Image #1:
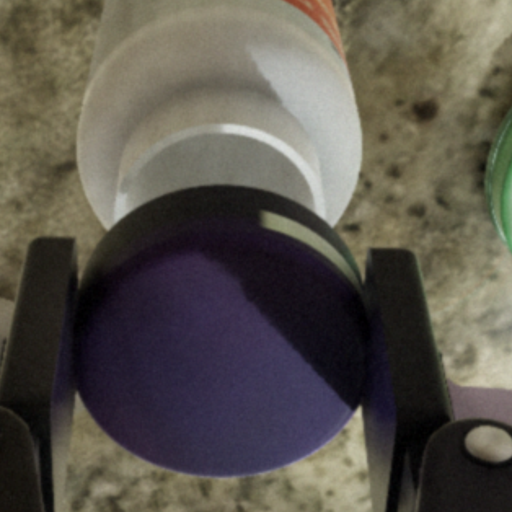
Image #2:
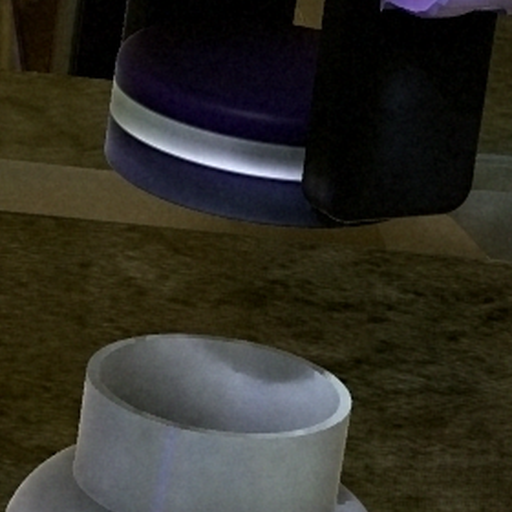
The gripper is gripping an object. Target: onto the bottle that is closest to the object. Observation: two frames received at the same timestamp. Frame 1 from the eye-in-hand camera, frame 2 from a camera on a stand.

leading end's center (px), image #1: [221, 308]
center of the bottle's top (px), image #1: [219, 220]
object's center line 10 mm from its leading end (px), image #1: [221, 351]
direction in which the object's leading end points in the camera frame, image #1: [0.01, -0.57, 0.82]
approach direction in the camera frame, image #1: [0.01, -0.57, 0.82]
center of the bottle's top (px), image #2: [219, 384]
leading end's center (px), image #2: [264, 173]
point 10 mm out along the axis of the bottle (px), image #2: [230, 311]
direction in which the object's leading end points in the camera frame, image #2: [-0.15, 0.92, 0.37]
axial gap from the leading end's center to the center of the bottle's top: 28.4 mm
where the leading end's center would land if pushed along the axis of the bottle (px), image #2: [233, 383]
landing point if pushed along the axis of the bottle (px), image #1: [220, 209]

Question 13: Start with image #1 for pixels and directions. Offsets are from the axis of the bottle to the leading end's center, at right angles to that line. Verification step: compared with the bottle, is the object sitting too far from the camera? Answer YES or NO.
NO

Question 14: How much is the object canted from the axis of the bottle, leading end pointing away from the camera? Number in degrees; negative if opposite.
0

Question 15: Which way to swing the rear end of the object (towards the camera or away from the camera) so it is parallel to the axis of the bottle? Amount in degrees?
0°

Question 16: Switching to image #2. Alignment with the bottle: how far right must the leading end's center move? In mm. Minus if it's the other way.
-1.6
